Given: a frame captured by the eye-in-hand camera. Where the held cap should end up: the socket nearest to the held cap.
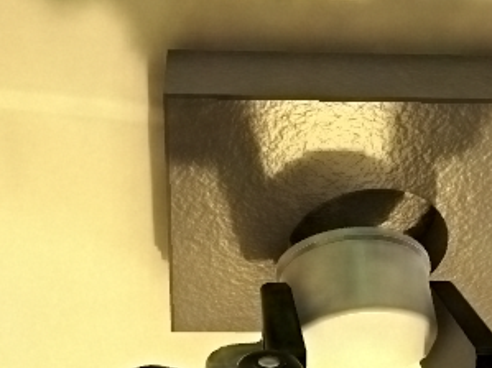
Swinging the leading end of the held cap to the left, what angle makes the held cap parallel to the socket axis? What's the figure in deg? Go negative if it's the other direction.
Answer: +4

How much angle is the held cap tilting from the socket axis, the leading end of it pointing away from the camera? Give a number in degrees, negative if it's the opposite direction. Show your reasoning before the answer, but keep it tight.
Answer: If it were straight, the held cap would be seen about 47° from end-on
It's seen about 59° from end-on
Its back end leans 59 - 47 = 12° further from the camera, so its leading end points nearer to the camera
Answer: -12

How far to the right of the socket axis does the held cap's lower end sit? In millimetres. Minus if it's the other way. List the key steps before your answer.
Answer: Leading end at (351, 270), socket at (367, 249)
Gap along the axis ≈ 6.2 mm
Pushed straight in, it lands at (347, 252)
Its miss has a component of 20.3 px to the left
Scale that way ≈ 4.01 px/mm
Offset = 20.3 / 4.01 = 5.1 mm
Answer: -5.1
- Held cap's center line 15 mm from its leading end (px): (358, 325)
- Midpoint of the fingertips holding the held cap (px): (353, 317)
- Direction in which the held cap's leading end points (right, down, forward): [-0.01, -0.78, 0.63]
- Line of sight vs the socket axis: 46°
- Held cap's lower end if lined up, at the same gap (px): (371, 267)
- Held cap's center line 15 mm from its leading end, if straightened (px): (361, 317)
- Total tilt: 12°
